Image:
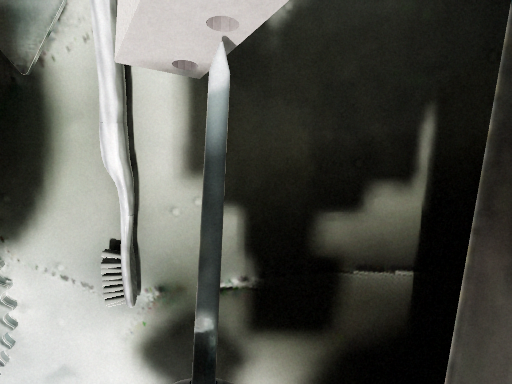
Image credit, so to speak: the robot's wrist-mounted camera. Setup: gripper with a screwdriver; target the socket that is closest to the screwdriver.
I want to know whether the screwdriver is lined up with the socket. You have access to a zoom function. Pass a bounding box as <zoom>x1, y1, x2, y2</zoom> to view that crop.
<zoom>150, 0, 330, 180</zoom>
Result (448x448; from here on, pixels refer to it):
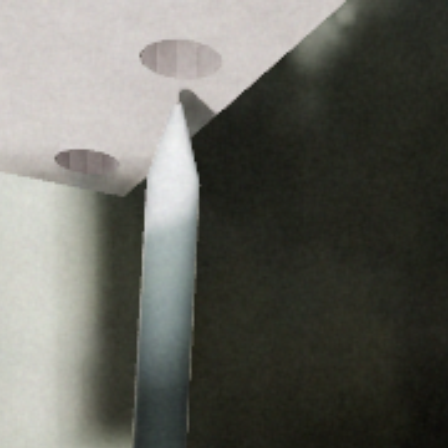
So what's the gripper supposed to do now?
Tilt the screwdriver's rear end 6.6° away from the viewer, pivoting on its leading end. Move the screwdriver 3.5 mm toward the viewer. Then guide it straight in.
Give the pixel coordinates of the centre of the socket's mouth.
(181, 60)
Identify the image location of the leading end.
(177, 106)
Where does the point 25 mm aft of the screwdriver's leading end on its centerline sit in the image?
(166, 346)
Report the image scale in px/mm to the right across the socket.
10.4
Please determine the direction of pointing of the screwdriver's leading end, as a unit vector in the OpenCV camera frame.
[0.03, -0.98, 0.18]
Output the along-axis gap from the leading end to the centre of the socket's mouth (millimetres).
3.1 mm
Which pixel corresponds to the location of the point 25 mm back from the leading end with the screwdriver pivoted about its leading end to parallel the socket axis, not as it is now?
(167, 353)
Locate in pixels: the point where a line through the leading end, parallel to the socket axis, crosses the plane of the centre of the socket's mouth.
(178, 76)
